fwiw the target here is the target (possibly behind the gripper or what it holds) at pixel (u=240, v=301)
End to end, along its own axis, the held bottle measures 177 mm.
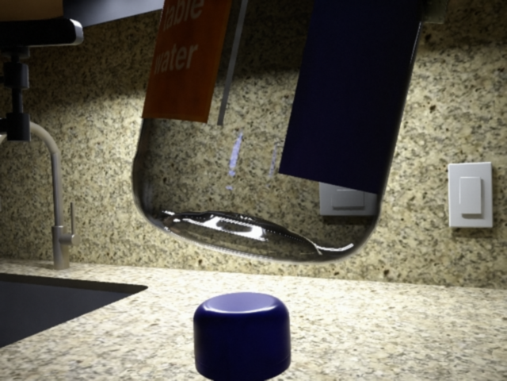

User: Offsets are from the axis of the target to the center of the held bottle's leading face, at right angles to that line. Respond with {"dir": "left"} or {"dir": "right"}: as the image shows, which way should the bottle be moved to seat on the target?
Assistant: {"dir": "left"}
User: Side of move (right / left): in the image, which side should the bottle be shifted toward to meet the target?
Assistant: Left
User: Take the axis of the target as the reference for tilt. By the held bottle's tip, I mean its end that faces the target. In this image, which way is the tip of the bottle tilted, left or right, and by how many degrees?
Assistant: Left, 14 degrees
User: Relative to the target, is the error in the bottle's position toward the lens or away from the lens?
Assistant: Toward the lens
